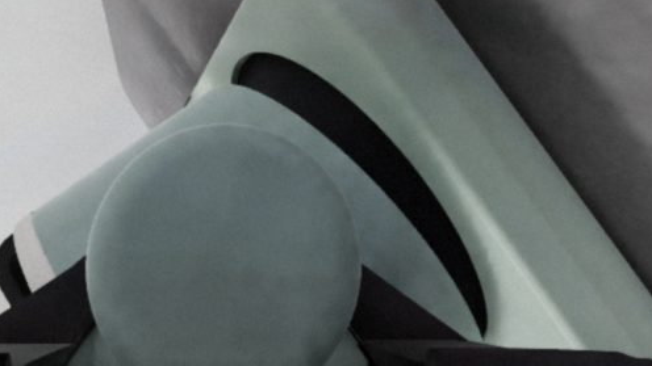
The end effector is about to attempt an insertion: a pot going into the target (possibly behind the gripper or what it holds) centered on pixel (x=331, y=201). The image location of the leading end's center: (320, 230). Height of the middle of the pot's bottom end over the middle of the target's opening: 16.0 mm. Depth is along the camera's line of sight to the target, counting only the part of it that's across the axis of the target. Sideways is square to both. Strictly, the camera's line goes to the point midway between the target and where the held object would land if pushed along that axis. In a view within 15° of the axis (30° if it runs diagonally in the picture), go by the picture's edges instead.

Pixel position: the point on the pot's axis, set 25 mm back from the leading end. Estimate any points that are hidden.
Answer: (278, 270)
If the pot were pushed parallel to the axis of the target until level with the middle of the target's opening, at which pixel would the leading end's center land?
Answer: (347, 208)
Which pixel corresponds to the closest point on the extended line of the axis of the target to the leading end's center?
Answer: (305, 222)
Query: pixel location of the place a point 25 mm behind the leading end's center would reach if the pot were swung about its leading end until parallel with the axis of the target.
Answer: (275, 266)
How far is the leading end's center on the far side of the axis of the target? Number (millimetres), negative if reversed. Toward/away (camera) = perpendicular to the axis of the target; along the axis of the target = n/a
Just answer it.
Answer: -10.0
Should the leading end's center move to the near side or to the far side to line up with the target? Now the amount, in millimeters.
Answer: far side, 10.0 mm
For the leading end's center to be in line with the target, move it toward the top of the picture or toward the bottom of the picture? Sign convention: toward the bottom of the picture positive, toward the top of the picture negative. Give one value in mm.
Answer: -6.5
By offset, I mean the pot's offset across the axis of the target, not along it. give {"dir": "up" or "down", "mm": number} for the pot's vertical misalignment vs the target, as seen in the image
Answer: {"dir": "down", "mm": 6.5}
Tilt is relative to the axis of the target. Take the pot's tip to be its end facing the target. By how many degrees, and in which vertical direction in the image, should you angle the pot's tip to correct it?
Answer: 4° down
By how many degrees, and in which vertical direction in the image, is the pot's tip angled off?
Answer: 4° up
